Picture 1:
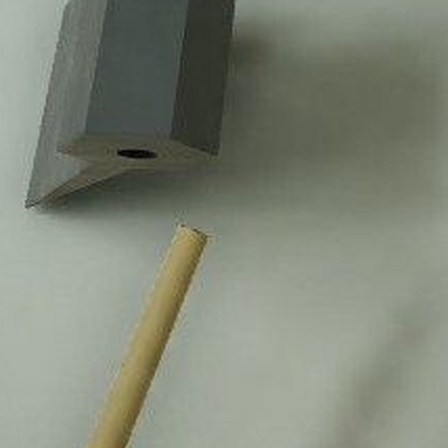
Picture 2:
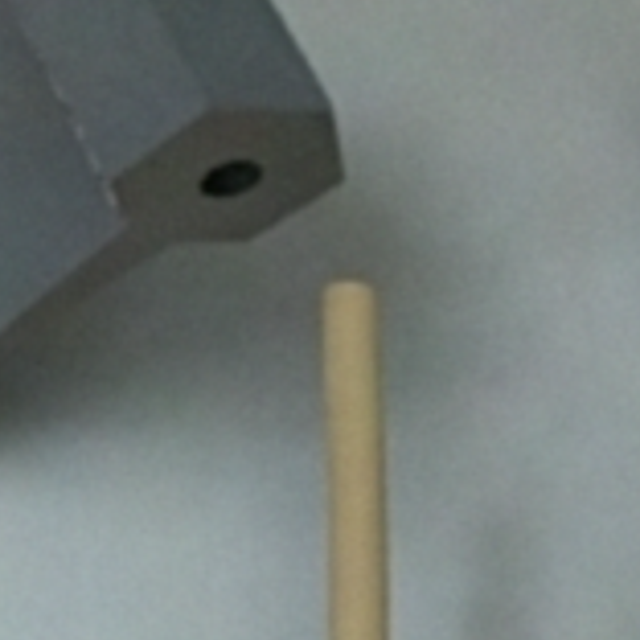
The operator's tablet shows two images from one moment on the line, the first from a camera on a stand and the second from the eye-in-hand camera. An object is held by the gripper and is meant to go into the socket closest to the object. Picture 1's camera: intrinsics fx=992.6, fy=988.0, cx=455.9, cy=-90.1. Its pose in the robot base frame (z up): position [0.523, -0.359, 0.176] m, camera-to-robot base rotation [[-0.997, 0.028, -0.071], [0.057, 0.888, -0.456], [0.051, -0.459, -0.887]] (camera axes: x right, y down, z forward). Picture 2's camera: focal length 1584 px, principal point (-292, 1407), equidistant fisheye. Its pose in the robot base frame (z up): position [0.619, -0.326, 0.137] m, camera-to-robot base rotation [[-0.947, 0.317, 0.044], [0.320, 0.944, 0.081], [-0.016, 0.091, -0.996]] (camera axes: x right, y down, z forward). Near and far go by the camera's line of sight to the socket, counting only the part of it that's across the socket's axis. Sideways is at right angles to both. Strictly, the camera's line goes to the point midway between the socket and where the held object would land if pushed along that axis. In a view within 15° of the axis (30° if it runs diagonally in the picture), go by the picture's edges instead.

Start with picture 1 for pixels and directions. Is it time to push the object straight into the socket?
Not yet. Swing the object's rear end 15.6 degrees right and 12.1 degrees to the near side, pivoting on its leading end. Shift the object 0.009 m left and 0.002 m to the near side. Then slide it straight in.
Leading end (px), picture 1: (194, 230)
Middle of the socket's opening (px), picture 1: (137, 154)
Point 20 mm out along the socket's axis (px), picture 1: (113, 312)
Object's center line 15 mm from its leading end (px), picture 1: (147, 344)
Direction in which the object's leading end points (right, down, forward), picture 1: [0.32, -0.89, 0.33]
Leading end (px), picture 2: (349, 294)
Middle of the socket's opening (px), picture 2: (231, 179)
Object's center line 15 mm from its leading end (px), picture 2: (356, 461)
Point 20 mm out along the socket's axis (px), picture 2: (330, 388)
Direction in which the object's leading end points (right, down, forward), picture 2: [0.05, -0.97, -0.23]
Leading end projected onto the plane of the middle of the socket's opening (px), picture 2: (305, 205)
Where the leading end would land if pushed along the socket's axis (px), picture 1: (202, 162)
